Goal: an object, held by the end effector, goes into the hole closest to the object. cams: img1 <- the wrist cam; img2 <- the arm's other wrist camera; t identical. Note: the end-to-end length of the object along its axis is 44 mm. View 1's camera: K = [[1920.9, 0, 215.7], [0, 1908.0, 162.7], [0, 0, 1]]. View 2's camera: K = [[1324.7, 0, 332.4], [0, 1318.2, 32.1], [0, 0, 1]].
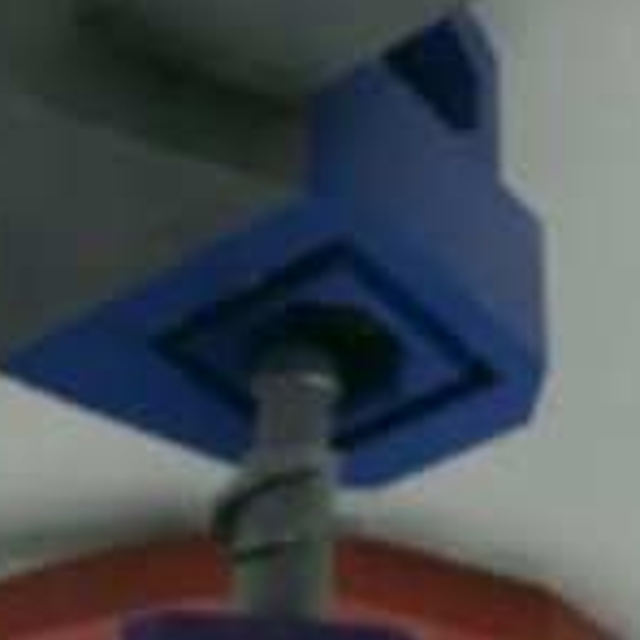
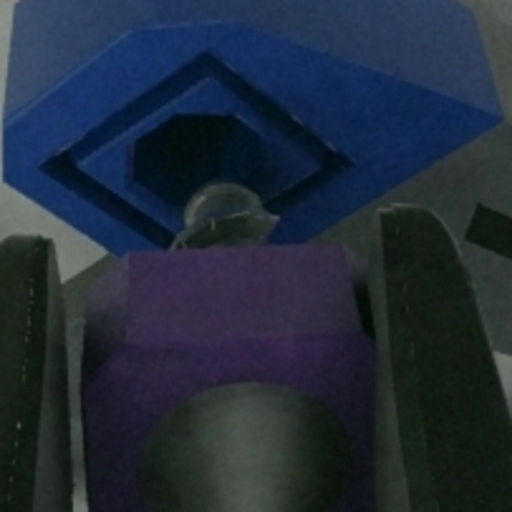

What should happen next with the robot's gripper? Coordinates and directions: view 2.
Swing the object's tail end 17° to the far side, pivoting on its leading end. Shift the object 2.6 mm to the near side. Then push it straight in.
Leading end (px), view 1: (298, 357)
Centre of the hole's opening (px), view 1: (322, 361)
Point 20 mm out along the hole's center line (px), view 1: (306, 576)
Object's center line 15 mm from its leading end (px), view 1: (285, 545)
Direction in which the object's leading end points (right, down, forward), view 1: [0.08, -0.87, 0.48]
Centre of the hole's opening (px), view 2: (201, 167)
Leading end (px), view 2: (222, 201)
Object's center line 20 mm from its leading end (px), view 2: (234, 338)
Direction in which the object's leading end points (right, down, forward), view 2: [-0.12, -0.41, 0.91]
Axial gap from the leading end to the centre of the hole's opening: 1.9 mm
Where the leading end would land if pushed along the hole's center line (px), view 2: (221, 185)
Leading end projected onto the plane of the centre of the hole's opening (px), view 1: (299, 338)
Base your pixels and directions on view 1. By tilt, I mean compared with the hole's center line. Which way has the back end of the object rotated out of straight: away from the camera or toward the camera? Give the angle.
Away from the camera, 17°
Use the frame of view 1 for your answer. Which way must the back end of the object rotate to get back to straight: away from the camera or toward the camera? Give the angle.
Toward the camera, 17°
